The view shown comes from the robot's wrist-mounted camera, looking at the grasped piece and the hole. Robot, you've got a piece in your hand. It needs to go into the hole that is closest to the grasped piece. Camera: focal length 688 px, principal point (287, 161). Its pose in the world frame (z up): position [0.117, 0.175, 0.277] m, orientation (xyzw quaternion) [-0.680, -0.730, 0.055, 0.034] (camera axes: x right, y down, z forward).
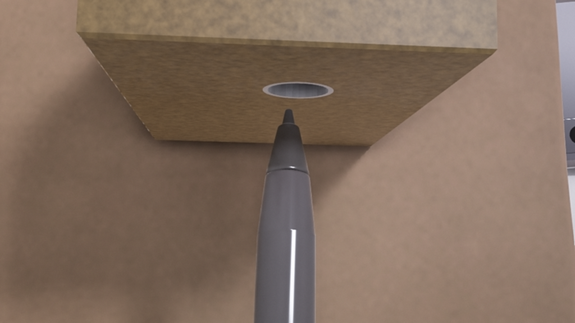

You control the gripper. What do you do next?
Swing the piece's rear end 13° away from the camera, pivoting on its leading end. Shift the piece 2 mm right. Then slide it straight in.
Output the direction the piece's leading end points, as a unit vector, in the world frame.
[-0.97, -0.06, -0.22]
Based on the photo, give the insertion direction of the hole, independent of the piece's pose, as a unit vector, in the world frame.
[-1.00, -0.05, 0.00]
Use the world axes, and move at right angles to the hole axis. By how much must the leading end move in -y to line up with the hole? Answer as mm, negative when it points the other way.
-1
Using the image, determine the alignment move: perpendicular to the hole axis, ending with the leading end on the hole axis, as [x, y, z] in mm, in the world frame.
[-0.1, 1.5, 0.0]
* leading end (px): (288, 108)
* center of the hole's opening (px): (298, 90)
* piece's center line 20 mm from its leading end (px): (286, 224)
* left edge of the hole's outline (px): (267, 90)
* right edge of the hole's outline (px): (328, 91)
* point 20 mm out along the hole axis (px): (296, 209)
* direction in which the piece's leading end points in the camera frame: [0.02, -0.94, 0.34]
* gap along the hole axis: 3 mm
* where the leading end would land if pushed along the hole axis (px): (289, 90)
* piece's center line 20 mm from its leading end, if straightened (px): (286, 228)
